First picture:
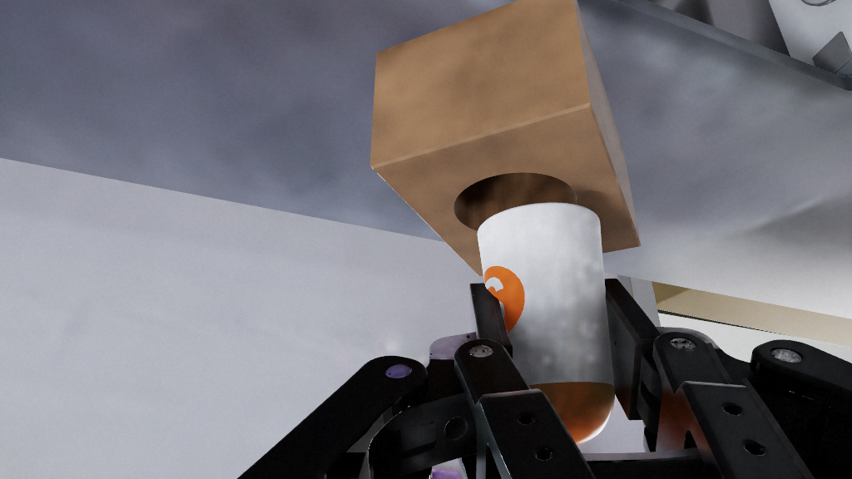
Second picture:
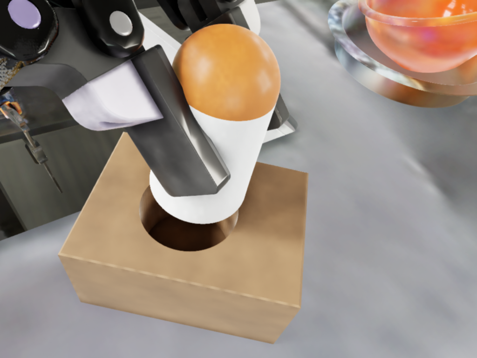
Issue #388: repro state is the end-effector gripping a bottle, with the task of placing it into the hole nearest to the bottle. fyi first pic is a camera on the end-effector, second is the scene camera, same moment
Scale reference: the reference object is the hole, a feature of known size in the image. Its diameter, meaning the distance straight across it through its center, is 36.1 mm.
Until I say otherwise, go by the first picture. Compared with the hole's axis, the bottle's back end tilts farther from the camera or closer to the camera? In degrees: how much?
farther, 6°
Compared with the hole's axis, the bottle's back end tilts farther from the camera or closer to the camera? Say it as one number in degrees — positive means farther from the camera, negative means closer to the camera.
6
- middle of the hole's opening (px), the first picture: (514, 206)
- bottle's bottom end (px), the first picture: (537, 227)
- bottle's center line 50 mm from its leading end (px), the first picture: (557, 406)
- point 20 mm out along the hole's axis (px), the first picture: (519, 268)
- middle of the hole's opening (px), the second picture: (189, 207)
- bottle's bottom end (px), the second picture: (198, 182)
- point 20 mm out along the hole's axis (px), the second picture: (192, 172)
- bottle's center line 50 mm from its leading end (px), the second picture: (228, 69)
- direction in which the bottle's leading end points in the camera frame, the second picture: [-0.24, 0.59, 0.77]
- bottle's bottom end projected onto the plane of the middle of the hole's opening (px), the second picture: (197, 195)
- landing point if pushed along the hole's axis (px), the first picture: (535, 204)
